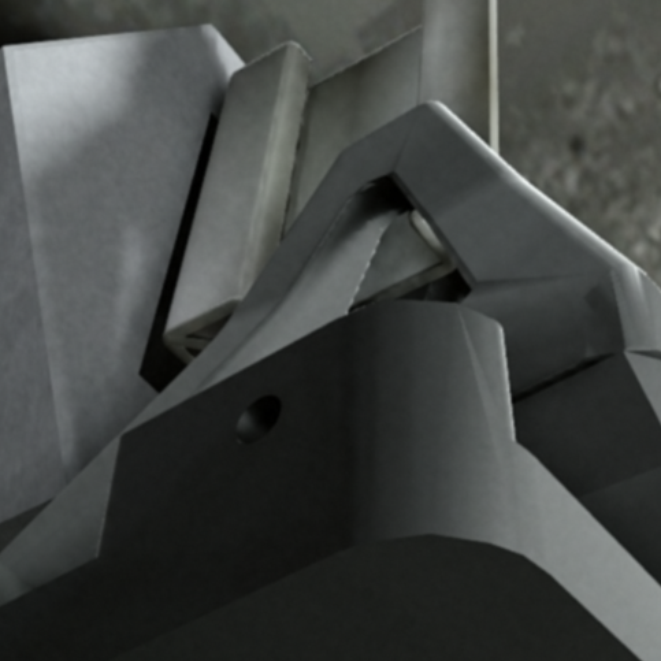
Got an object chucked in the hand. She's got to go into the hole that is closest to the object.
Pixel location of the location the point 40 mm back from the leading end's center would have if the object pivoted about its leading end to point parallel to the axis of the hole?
[533, 183]

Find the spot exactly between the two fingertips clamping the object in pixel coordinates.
[422, 164]

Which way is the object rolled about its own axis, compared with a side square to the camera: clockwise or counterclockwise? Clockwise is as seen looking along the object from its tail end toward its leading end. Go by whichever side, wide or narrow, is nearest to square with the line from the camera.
counterclockwise

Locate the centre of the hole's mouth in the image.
[286, 338]

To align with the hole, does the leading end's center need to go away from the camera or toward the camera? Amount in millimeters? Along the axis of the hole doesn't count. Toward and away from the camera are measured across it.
toward, 4.2 mm

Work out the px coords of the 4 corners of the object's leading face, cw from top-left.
[226, 76], [401, 270], [382, 541], [156, 338]

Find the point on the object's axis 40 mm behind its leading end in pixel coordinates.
[531, 186]

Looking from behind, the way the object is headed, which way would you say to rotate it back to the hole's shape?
Clockwise.

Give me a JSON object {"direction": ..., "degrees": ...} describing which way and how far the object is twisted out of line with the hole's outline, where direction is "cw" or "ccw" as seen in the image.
{"direction": "ccw", "degrees": 1.9}

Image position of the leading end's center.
[300, 298]

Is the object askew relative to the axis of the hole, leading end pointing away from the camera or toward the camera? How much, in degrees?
away, 2.3°

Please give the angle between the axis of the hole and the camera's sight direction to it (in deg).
62.4°

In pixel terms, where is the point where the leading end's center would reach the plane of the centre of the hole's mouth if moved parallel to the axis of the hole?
[284, 306]

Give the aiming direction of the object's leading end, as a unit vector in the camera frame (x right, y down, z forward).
[-0.84, 0.41, 0.35]
